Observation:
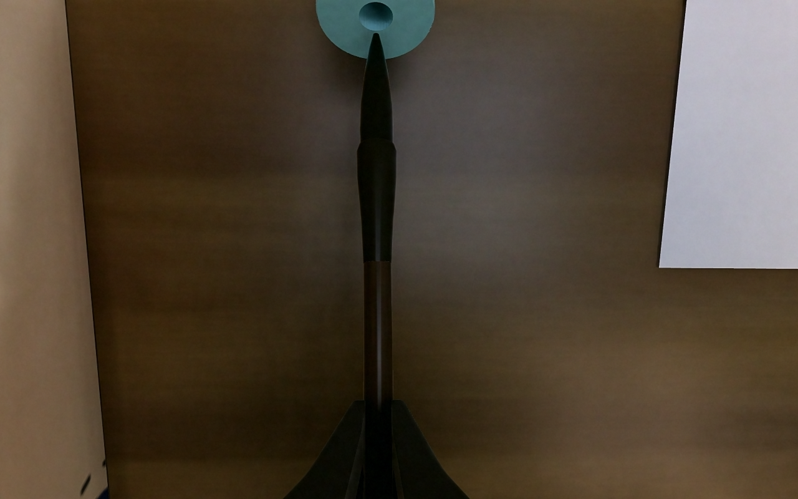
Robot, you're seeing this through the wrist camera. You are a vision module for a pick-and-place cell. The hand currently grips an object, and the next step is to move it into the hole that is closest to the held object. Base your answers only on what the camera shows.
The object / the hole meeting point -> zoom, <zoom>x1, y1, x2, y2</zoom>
<zoom>300, 0, 450, 150</zoom>
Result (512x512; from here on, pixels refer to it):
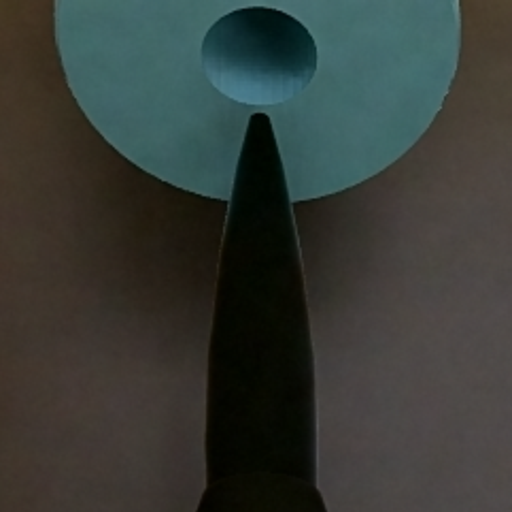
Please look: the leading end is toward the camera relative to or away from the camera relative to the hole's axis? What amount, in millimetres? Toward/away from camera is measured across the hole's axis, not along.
Away, 4.4 mm
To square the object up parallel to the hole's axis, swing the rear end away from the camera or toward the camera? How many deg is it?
Toward, 5°
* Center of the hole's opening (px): (259, 58)
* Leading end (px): (259, 114)
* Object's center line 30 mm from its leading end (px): (261, 415)
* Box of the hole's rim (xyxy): [200, 7, 317, 105]
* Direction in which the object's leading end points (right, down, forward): [-0.02, -0.98, 0.19]
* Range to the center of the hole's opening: 14.1 cm
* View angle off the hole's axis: 44°
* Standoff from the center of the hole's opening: 1.8 mm
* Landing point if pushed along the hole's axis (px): (259, 98)
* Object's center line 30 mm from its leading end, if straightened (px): (261, 398)
